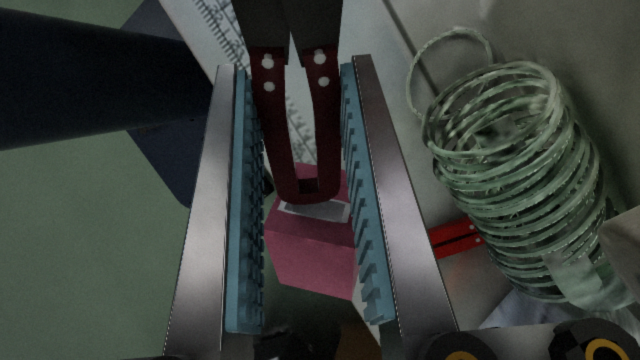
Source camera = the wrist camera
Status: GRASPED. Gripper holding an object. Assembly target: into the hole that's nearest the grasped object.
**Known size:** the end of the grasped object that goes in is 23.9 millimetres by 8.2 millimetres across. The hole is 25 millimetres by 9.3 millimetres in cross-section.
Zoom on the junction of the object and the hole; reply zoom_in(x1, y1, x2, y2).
zoom_in(150, 0, 490, 340)
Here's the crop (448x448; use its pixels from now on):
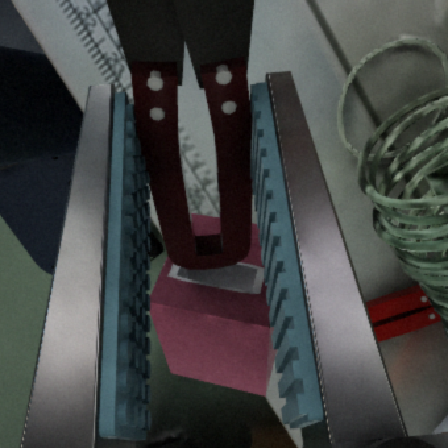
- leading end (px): [210, 259]
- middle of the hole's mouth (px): [217, 272]
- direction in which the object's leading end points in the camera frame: [0.03, 0.57, 0.82]
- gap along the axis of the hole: 7 mm
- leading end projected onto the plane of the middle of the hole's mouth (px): [212, 272]
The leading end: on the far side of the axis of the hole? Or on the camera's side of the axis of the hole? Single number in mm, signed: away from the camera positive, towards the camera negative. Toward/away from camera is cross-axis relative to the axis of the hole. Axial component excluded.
0
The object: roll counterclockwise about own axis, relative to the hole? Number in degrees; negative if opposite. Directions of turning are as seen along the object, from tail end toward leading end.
20
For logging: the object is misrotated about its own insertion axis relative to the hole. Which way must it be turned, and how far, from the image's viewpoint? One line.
clockwise 20 degrees
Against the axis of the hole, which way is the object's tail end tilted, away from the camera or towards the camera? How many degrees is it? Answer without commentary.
6° towards
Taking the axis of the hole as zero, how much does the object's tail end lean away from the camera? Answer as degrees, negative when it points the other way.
-6
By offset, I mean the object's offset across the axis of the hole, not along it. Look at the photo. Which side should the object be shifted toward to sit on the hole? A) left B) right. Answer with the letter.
B
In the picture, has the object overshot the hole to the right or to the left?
It has overshot to the left.
